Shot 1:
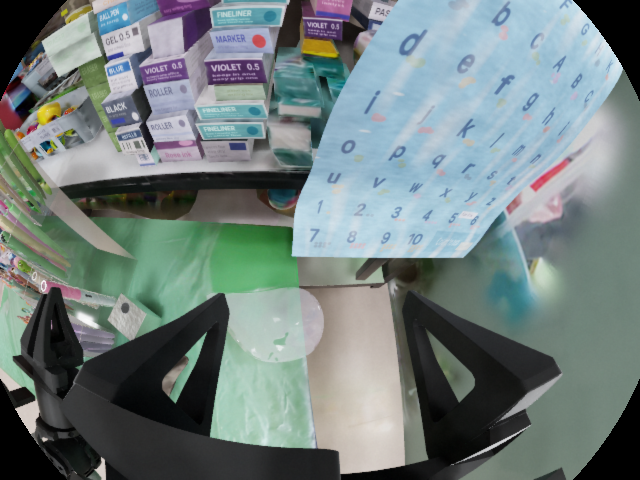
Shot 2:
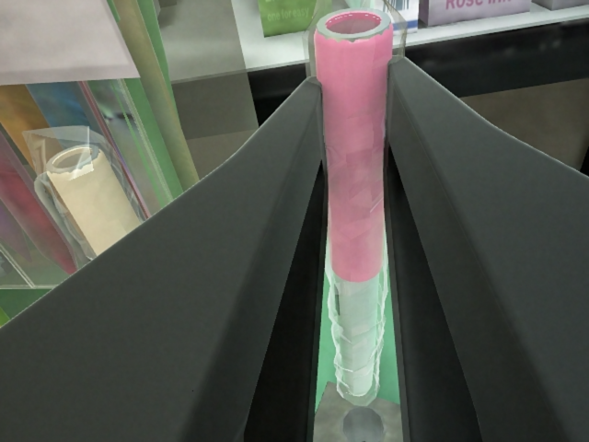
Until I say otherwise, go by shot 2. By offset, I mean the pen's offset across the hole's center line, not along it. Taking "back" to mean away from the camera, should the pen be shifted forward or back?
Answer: forward
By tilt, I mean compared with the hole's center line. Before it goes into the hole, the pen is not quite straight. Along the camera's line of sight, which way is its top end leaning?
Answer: Toward the camera
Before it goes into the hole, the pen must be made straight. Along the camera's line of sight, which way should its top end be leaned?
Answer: Away from the camera
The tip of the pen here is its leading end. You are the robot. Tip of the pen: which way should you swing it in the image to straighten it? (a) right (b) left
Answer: a
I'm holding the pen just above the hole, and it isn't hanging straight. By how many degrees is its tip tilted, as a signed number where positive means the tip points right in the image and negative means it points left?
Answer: -2°
